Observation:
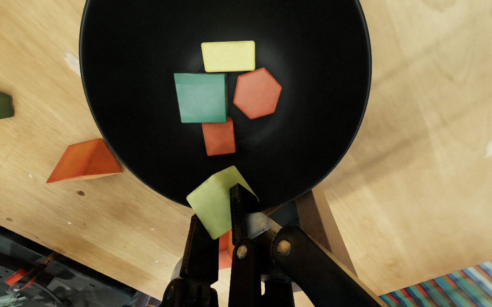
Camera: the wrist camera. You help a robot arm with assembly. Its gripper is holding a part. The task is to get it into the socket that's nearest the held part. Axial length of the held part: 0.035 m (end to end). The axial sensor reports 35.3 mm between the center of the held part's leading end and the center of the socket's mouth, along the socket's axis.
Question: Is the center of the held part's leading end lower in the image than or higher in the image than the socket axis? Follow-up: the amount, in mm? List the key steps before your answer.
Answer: Leading end at (238, 219), socket at (282, 222)
Gap along the axis ≈ 35.3 mm
Pushed straight in, it lands at (269, 243)
Its miss has a component of 24.9 px down in the image
Scale that way ≈ 1.29 px/mm
Offset = 24.9 / 1.29 = 19.3 mm
Answer: lower, 19.3 mm

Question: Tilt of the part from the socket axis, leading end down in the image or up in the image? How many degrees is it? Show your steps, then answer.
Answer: Leading end at (238, 219)
30 mm back along its center line: (214, 185)
If it were straight, that would be at (207, 195)
The difference has a component of 11.4 px up in the image
At about 1.51 px/mm, that's 11.4 / 1.51 = 7.5 mm
Its tail end leans asin(7.5 / 30) = 14° that way, so its leading end points down in the image
Answer: down, 14°

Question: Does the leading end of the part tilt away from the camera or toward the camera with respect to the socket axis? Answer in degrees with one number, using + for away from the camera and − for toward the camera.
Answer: -25

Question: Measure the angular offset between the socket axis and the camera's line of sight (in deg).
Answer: 46°

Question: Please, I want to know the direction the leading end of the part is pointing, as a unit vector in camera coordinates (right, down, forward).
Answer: [0.60, 0.79, -0.14]

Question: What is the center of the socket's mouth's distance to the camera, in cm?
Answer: 14.7 cm

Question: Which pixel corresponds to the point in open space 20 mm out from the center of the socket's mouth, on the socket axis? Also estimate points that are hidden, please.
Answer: (267, 208)

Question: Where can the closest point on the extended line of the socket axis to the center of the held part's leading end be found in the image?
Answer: (254, 197)

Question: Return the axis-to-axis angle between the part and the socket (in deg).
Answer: 29°
